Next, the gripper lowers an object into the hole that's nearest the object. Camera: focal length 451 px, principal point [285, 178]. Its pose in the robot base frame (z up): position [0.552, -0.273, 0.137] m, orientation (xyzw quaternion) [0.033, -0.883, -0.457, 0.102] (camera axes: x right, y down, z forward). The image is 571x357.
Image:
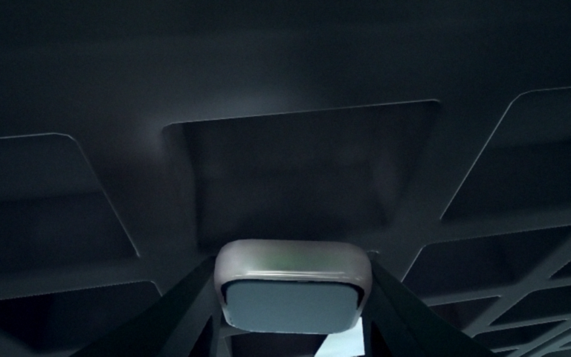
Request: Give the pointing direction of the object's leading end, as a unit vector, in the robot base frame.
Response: [-0.18, -0.03, -0.98]
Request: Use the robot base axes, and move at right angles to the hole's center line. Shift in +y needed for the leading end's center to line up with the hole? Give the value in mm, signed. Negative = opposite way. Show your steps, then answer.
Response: Move right ≈ 5.8 mm, along [-0.97, -0.26, 0.00]
Move away from the camera ≈ -14.3 mm, along [-0.26, 0.97, 0.00]
y: 5.8 × -0.26 + -14.3 × 0.97 = -15.4 mm
So: -15.4
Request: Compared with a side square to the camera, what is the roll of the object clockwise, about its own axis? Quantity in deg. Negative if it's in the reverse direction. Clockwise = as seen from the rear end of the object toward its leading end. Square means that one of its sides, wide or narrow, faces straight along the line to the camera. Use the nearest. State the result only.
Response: 0
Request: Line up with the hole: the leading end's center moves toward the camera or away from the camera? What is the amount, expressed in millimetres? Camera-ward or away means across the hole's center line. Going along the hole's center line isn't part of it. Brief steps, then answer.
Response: Leading end at [292, 269], hole at [300, 190]
Gap along the axis ≈ 14.9 mm
Pushed straight in, it lands at [284, 220]
Its miss has a component of 26.8 px away from the camera
Scale that way ≈ 1.87 px/mm
Offset = 26.8 / 1.87 = 14.3 mm
So: Toward, 14.3 mm
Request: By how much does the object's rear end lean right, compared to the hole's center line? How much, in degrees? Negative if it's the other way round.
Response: -10
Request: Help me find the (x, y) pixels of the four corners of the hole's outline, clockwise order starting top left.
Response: [156, 126], [448, 99], [389, 230], [196, 254]
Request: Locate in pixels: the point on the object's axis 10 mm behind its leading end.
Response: [291, 306]
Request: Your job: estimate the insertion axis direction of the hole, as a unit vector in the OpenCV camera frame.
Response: [-0.15, -0.81, 0.56]
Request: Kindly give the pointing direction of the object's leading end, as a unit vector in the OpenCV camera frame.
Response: [0.03, -0.83, 0.56]
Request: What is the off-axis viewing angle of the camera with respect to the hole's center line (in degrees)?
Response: 58°
